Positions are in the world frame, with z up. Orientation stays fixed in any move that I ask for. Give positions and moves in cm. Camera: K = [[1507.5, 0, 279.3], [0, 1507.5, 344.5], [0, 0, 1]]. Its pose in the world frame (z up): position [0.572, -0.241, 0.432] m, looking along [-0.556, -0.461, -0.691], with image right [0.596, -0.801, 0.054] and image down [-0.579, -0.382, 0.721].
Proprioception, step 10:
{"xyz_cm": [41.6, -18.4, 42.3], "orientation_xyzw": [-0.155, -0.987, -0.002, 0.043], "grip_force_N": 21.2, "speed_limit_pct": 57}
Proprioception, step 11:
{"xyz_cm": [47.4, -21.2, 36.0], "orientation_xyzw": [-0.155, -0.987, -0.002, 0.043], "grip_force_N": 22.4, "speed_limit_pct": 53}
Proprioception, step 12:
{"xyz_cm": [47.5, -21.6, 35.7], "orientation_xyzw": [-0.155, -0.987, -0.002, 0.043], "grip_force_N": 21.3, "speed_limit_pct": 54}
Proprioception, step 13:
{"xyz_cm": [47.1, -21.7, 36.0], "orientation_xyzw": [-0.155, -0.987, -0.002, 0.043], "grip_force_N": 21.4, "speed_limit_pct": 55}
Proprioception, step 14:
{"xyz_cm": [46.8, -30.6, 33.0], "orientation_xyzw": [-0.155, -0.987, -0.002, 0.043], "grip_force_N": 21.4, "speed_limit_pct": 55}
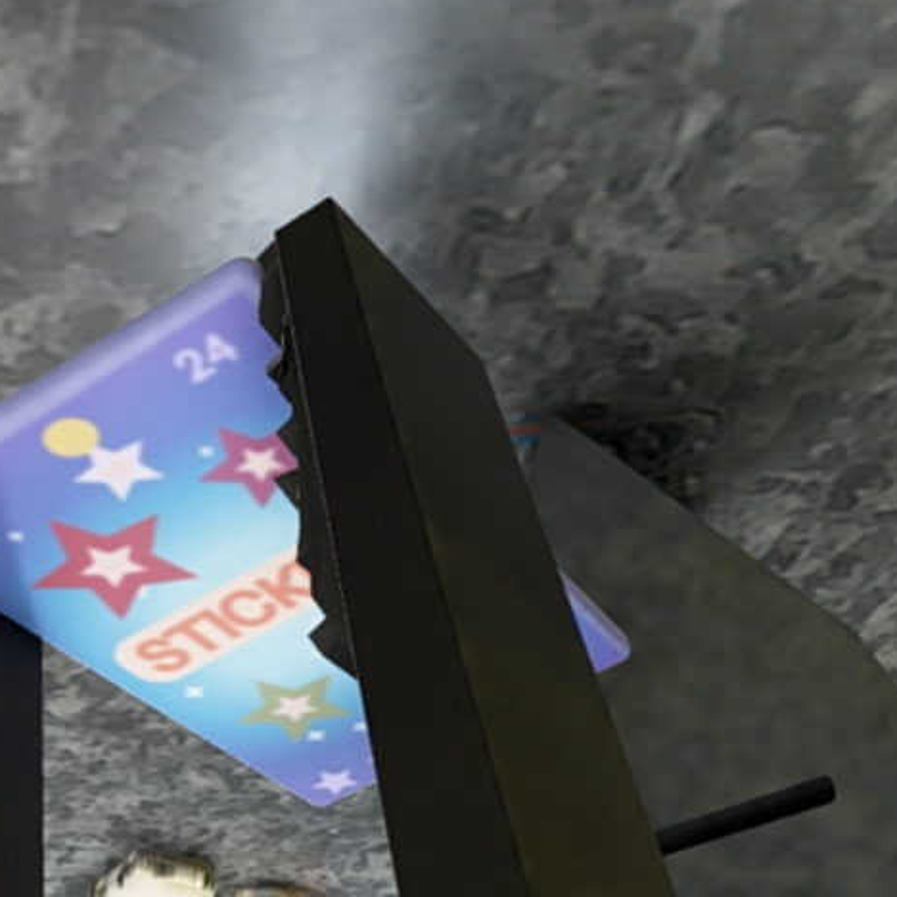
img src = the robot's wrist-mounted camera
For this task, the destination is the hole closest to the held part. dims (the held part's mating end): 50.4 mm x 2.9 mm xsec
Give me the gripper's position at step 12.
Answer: [47.5, -21.6, 35.7]
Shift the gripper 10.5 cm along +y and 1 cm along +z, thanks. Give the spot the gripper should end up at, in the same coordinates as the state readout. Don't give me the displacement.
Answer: [46.8, -20.1, 34.0]
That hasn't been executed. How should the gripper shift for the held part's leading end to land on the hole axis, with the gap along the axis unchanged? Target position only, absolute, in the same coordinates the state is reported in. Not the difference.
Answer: [47.9, -31.0, 34.0]
